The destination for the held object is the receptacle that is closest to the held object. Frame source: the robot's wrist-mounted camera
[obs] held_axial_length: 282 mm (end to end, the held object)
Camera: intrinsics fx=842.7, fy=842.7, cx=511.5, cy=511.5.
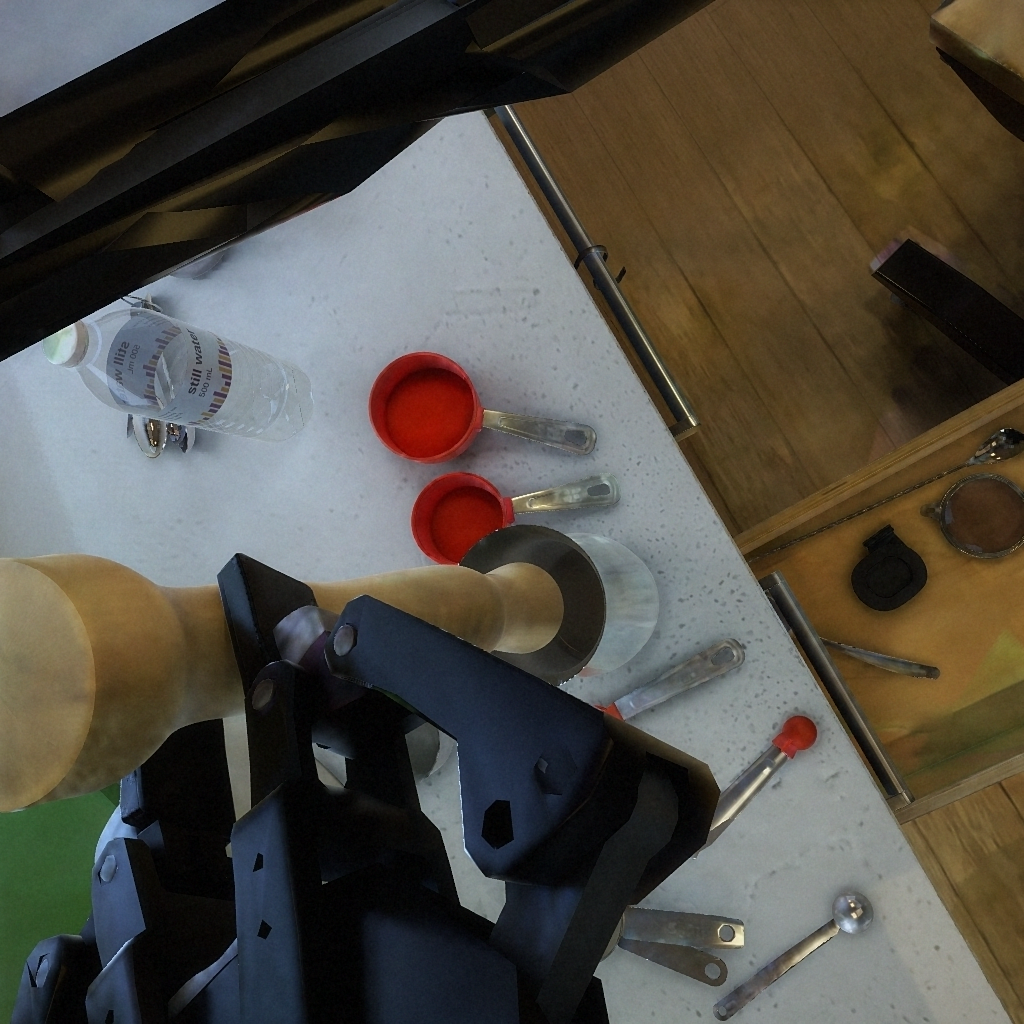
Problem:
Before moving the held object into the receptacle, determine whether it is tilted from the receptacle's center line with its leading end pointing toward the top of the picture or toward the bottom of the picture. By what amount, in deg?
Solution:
Up, 2 degrees
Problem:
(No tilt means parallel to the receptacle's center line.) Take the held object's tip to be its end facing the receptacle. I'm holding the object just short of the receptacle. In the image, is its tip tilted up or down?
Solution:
Up
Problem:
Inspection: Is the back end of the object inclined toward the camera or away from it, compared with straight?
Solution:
The back end is inclined 2° toward the camera.
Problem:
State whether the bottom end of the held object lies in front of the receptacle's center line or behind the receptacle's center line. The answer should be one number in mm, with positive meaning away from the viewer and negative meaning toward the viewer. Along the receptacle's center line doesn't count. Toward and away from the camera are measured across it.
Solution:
0.1
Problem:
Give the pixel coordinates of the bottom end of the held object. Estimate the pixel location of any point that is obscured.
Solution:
(520, 607)
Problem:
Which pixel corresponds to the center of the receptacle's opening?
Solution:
(524, 607)
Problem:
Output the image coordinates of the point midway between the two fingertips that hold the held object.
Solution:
(207, 635)
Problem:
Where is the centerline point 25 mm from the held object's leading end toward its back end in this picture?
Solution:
(504, 610)
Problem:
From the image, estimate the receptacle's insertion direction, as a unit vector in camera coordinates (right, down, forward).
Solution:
[0.32, 0.09, 0.94]
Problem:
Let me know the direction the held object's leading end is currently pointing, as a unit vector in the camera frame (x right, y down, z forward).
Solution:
[0.30, 0.06, 0.95]
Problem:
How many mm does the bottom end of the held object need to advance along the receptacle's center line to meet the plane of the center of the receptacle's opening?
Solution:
5.7 mm
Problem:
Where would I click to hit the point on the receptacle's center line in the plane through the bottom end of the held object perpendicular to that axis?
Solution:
(521, 607)
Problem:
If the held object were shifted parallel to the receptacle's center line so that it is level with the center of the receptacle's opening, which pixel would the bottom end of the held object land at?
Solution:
(524, 607)
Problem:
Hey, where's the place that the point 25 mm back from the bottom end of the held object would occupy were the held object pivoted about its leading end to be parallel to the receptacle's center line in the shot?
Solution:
(503, 608)
